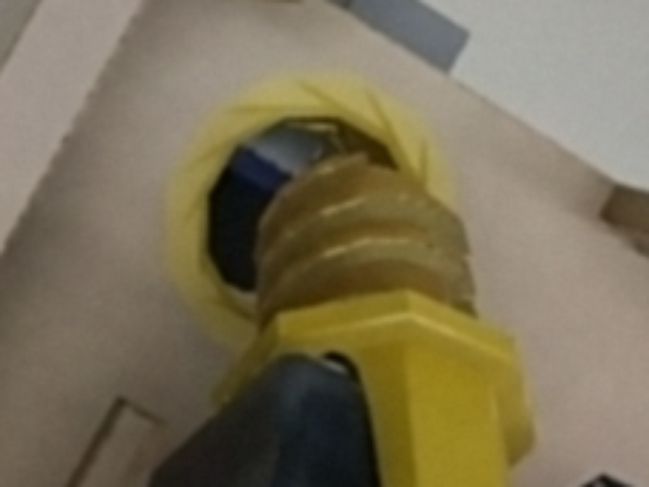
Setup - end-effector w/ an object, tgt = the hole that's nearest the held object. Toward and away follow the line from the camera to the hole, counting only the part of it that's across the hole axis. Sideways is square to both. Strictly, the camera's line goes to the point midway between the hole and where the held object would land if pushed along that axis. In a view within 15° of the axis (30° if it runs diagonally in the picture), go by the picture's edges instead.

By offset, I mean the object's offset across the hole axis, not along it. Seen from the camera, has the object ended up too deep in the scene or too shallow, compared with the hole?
Too deep
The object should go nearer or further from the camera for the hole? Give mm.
Nearer, 0.9 mm.
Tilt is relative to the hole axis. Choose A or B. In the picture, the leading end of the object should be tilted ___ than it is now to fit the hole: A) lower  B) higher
A
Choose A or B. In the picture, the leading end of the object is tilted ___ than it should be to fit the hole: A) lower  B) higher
B
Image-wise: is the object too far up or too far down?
Too far up
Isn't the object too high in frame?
Yes
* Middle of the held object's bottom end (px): [360, 225]
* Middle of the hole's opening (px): [313, 224]
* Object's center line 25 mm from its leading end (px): [377, 440]
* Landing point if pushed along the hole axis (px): [329, 211]
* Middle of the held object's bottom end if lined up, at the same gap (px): [342, 239]
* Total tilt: 36°
